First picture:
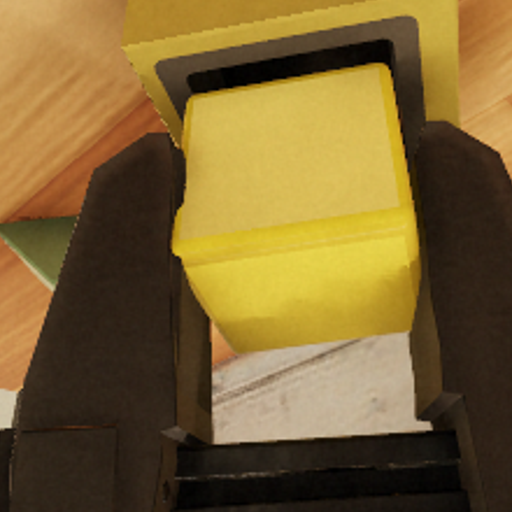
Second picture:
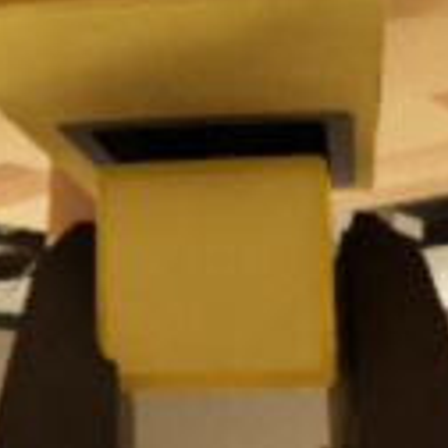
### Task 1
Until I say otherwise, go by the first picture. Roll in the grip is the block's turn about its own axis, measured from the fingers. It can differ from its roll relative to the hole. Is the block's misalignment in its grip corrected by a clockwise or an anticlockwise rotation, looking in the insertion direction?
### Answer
Clockwise
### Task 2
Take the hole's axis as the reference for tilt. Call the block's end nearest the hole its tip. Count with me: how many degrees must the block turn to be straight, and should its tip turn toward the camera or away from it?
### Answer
3 degrees, toward the camera.
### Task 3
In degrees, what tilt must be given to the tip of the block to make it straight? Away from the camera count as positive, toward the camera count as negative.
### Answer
-3°
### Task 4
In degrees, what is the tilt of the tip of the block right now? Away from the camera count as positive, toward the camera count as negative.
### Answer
+3°
